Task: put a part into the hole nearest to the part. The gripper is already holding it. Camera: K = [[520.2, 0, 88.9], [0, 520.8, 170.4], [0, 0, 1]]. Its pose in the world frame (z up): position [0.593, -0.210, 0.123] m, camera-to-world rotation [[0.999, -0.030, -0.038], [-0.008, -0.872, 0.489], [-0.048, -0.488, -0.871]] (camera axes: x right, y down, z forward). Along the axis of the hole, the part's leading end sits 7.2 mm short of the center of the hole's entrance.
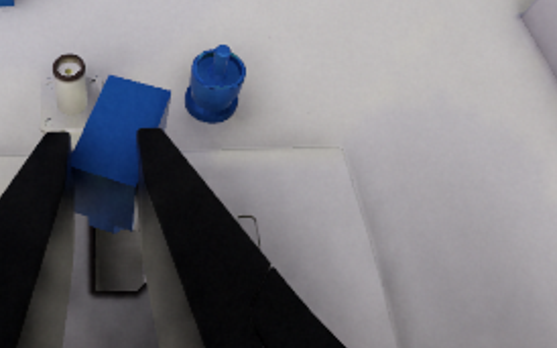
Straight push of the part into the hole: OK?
Not yet. Twist the part 21° counterclockwise, as seen from its upper end. Move the part 8.3 mm closer to the camera. Then push it straight in.
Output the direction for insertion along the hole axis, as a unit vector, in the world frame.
[0.00, 0.00, -1.00]
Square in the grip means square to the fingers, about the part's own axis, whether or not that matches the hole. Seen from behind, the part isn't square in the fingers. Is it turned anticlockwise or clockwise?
clockwise
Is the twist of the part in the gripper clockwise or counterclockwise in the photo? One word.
clockwise
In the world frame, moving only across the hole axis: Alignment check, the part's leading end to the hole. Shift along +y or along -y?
-y
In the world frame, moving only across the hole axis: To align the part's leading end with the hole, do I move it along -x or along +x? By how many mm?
-x, 0.1 mm
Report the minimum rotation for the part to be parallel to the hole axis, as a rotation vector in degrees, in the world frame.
[2, 0, 0]
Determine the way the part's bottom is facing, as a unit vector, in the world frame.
[-0.01, -0.03, -1.00]
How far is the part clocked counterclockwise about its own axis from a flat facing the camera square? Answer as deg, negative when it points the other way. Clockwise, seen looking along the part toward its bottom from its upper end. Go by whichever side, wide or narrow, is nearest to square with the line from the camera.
-18
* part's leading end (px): (119, 197)
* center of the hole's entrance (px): (120, 246)
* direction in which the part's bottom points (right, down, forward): [0.04, 0.51, 0.86]
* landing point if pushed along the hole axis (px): (119, 211)
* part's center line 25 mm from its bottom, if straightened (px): (119, 133)
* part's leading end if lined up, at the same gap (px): (120, 233)
